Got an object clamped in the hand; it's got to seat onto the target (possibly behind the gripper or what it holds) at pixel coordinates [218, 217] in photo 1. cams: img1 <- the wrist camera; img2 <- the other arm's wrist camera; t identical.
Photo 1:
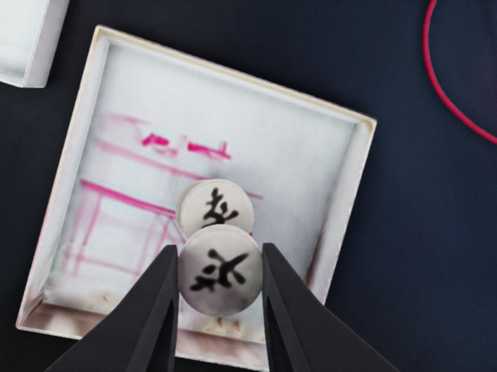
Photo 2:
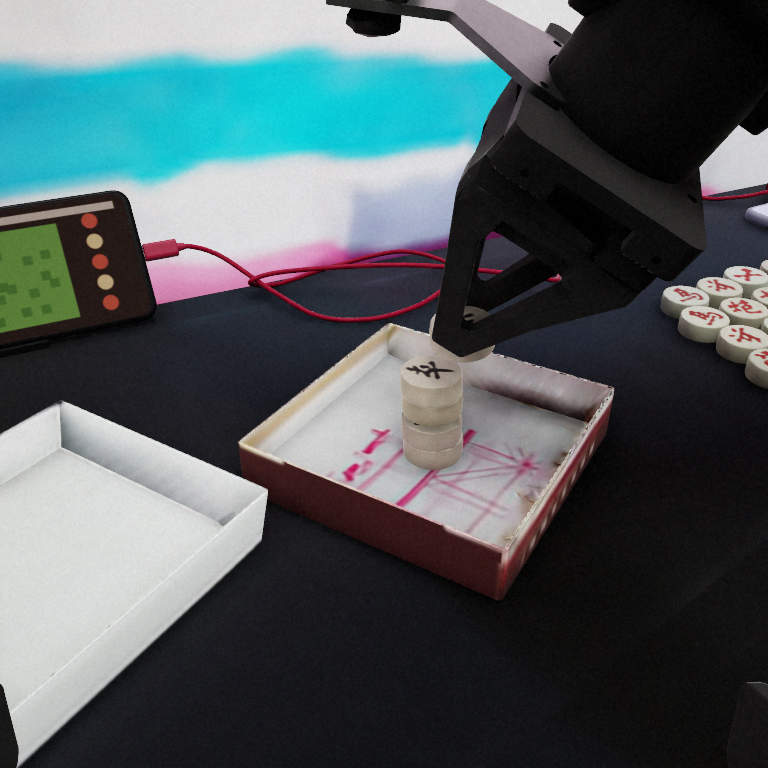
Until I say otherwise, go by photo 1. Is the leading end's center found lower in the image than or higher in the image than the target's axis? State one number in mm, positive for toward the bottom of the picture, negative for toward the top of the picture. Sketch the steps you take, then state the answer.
Leading end at [221, 264], target at [218, 217]
Gap along the axis ≈ 15.2 mm
Pushed straight on, it lands at [216, 252]
Its miss has a component of 34.4 px toward the bottom of the picture
Scale that way ≈ 2.75 px/mm
Offset = 34.4 / 2.75 = 12.5 mm
Answer: 12.5

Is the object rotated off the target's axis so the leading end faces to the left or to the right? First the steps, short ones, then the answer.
Leading end at [221, 264]
10 mm back along its center line: [220, 273]
If it were straight, that would be at [224, 273]
The difference has a component of 4.0 px to the left
At about 3.41 px/mm, that's 4.0 / 3.41 = 1.2 mm
Its rear end leans asin(1.2 / 10) = 7° that way, so its leading end points to the right
Answer: right
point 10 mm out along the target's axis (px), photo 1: [221, 222]
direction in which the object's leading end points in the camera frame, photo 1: [-0.07, -0.07, 1.00]
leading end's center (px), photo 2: [462, 344]
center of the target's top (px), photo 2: [431, 370]
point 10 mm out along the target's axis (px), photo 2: [432, 349]
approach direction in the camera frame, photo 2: [0.00, 0.84, 0.54]
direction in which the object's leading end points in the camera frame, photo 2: [0.04, 0.77, 0.63]
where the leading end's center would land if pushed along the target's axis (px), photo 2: [460, 375]

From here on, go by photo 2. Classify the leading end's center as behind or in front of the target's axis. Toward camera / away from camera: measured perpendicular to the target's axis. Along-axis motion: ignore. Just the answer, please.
in front

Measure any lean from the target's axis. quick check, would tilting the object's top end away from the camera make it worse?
no

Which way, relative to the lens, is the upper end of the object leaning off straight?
Toward the lens
